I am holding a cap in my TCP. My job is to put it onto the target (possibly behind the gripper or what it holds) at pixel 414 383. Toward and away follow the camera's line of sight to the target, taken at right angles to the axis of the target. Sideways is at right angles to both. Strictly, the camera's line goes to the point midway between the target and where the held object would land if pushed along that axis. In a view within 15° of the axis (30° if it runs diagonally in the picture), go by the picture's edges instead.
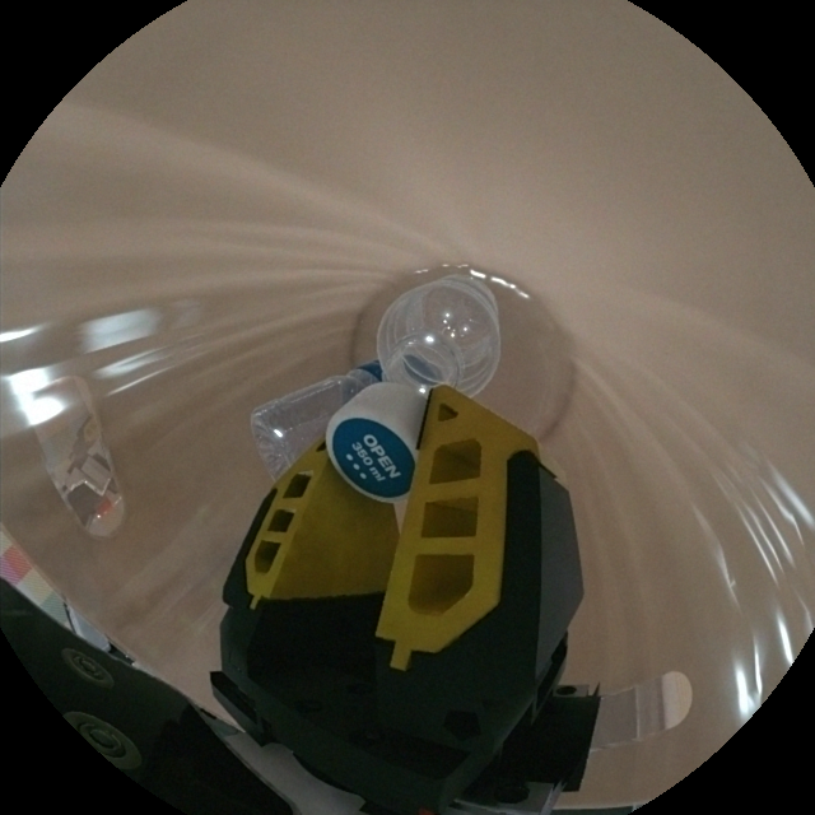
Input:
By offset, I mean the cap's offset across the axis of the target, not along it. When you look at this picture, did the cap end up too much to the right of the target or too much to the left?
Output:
right
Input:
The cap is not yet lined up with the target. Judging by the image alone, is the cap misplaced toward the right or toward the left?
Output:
Toward the right
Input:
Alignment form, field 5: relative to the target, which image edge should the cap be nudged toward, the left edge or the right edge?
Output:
Left edge
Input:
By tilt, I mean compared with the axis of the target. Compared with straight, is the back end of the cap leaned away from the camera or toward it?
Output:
Away from the camera
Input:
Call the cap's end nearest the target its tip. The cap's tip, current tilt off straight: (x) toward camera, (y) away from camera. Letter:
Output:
x
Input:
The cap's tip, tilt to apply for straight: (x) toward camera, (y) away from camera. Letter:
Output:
y
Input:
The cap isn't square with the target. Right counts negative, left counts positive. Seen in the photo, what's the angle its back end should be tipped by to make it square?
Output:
-7°
